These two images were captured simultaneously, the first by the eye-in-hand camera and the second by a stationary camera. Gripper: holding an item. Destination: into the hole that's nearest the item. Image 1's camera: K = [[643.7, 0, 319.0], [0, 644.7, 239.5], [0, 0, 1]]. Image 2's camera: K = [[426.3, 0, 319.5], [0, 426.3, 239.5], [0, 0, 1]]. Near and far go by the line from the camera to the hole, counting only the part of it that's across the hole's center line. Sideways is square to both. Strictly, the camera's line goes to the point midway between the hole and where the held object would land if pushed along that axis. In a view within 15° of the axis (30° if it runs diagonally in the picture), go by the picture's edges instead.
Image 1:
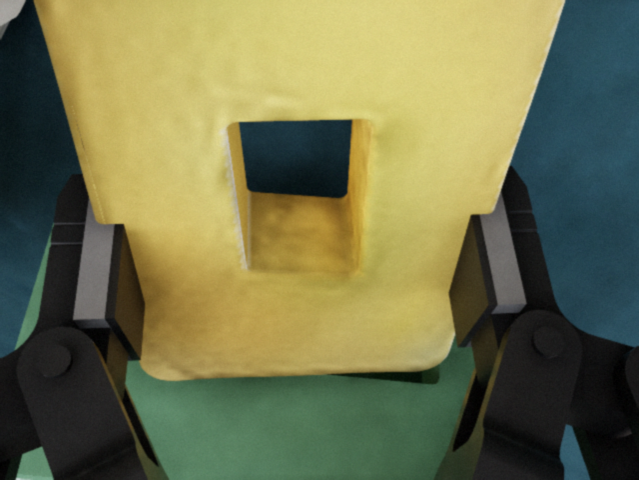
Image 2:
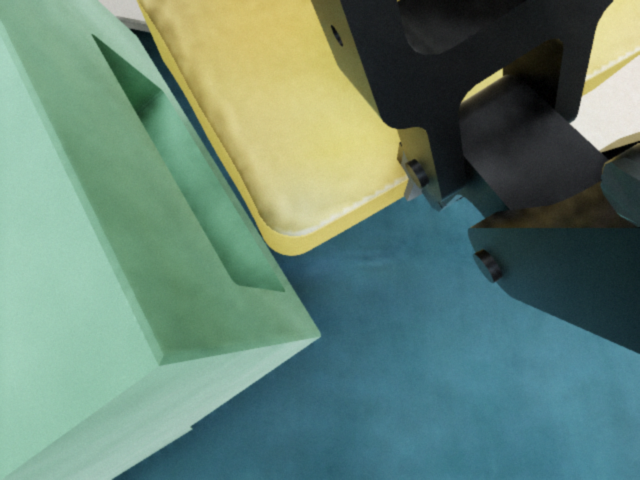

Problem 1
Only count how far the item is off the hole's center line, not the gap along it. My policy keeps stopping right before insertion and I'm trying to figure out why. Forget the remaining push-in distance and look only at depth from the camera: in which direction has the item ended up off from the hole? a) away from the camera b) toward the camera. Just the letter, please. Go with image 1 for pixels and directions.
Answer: b

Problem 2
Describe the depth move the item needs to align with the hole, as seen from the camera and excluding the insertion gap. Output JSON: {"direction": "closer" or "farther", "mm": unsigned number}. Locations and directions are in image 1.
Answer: {"direction": "farther", "mm": 8.7}

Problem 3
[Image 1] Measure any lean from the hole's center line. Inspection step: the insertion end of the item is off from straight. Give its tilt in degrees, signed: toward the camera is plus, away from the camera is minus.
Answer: 18°

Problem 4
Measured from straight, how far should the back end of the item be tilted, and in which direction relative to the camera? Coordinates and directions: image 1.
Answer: 18°, toward the camera

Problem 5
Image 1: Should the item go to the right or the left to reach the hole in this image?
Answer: The right

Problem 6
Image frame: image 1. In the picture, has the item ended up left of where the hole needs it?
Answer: Yes

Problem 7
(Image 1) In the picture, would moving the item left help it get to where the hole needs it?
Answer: No

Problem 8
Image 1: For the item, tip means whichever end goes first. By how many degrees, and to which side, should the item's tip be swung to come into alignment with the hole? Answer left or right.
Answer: 6 degrees, right

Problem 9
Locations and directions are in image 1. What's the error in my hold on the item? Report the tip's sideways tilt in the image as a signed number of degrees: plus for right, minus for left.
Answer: -6°

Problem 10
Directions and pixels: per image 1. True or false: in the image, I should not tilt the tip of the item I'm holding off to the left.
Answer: True

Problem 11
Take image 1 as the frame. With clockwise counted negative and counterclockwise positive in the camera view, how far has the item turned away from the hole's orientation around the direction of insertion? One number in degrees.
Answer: +10°

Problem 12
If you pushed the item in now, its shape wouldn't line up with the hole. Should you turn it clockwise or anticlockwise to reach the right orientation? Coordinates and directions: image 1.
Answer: Turn it clockwise.
